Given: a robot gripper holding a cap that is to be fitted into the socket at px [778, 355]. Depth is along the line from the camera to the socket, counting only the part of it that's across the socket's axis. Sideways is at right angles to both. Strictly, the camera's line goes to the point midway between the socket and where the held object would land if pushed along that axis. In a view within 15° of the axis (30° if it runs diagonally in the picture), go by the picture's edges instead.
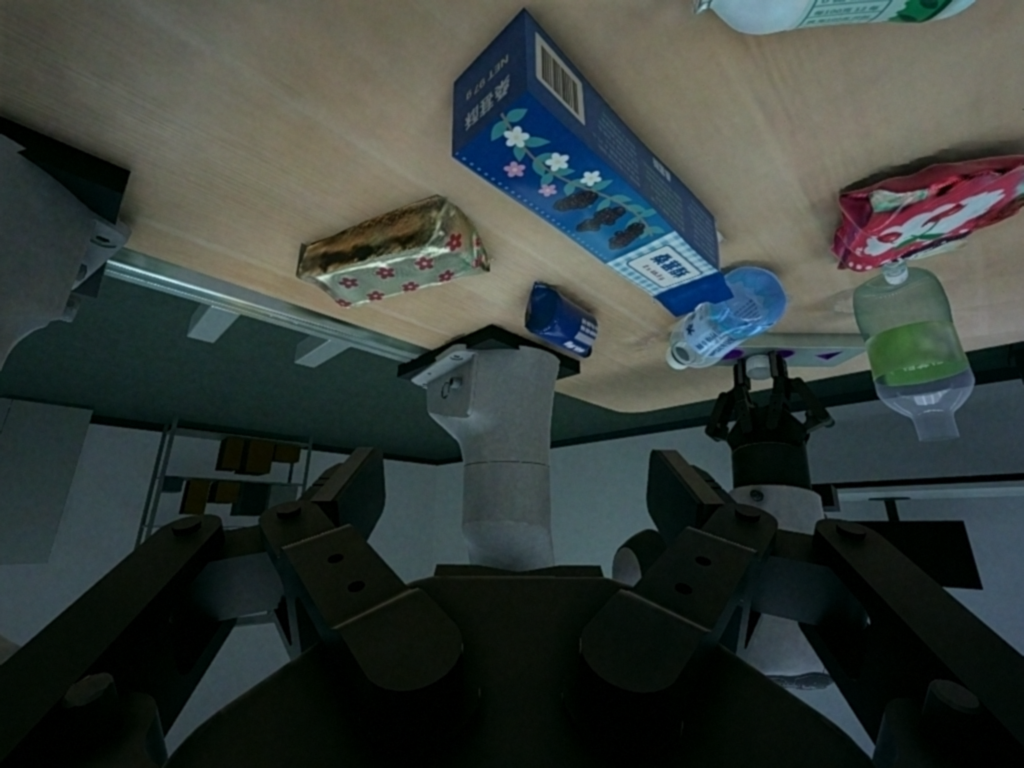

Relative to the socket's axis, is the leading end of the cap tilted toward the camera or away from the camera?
Away
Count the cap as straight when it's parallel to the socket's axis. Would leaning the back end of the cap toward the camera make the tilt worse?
Yes
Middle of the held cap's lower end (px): [759, 362]
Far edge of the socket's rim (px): [778, 359]
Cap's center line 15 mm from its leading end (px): [760, 372]
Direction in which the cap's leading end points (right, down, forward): [0.24, -0.83, 0.51]
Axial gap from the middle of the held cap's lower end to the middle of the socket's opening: 9 mm
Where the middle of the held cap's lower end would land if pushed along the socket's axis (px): [758, 355]
